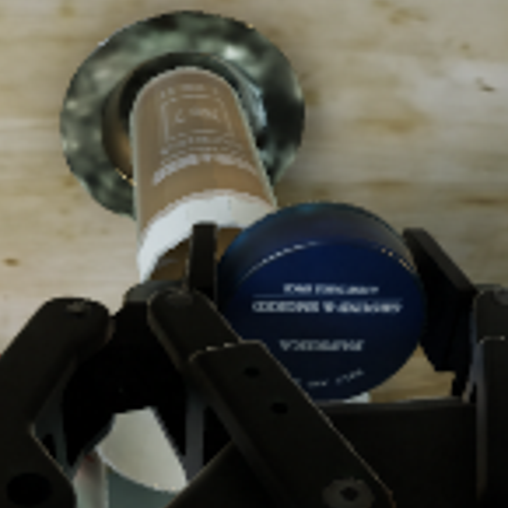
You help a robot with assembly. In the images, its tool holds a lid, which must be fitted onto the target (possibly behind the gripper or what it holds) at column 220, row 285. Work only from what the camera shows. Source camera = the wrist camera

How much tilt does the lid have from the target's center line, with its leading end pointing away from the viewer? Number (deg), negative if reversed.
9
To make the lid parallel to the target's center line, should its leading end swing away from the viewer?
No
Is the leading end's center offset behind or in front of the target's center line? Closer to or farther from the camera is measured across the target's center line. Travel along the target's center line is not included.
In front
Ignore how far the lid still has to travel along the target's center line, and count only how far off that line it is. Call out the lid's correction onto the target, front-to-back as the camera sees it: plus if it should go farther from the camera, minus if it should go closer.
+10 mm
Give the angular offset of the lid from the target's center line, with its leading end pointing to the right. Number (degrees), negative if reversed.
5
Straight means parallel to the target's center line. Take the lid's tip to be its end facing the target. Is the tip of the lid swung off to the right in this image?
Yes.
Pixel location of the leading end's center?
[314, 291]
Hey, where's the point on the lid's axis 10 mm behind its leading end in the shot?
[320, 316]
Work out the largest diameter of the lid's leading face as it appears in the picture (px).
205
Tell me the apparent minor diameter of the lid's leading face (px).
163
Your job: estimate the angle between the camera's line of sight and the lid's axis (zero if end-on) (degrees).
37
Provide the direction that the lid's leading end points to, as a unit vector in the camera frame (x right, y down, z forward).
[-0.02, -0.47, 0.88]
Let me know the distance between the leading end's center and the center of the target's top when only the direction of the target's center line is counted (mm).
22
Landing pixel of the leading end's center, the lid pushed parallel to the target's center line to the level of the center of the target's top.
[293, 237]
